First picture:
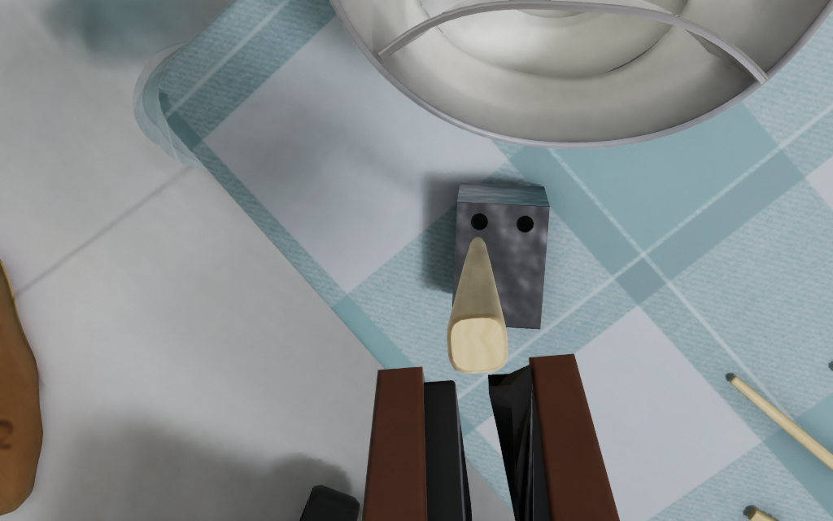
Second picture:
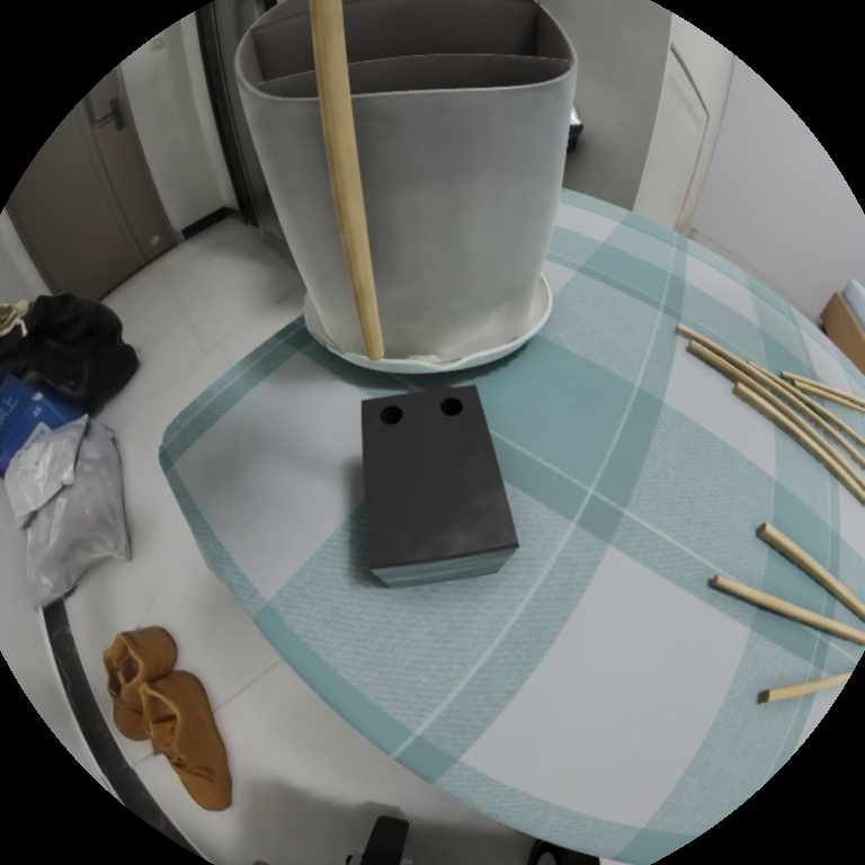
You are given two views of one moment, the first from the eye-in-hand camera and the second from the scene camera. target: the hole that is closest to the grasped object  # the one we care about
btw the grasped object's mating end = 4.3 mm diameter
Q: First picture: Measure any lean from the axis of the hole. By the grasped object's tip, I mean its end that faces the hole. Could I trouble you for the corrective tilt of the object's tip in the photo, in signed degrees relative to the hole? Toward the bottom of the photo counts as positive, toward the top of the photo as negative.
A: -12°

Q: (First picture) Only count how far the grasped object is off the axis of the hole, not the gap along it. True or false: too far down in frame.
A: True

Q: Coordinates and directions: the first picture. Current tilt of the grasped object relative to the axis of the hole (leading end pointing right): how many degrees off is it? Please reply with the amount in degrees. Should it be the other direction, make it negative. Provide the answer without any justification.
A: 0

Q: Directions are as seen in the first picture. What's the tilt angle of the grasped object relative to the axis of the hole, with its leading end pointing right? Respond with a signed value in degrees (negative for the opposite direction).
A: 0
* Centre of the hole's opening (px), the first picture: (479, 221)
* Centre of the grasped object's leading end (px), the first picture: (477, 242)
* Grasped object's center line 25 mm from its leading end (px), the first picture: (477, 246)
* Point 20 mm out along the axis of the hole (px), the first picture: (478, 236)
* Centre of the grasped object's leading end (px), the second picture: (376, 358)
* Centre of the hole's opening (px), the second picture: (391, 415)
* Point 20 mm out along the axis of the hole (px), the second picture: (377, 356)
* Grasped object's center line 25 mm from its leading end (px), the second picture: (353, 232)
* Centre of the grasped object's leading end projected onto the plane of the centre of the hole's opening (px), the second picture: (390, 420)
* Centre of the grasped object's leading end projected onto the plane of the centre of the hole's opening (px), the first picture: (478, 226)
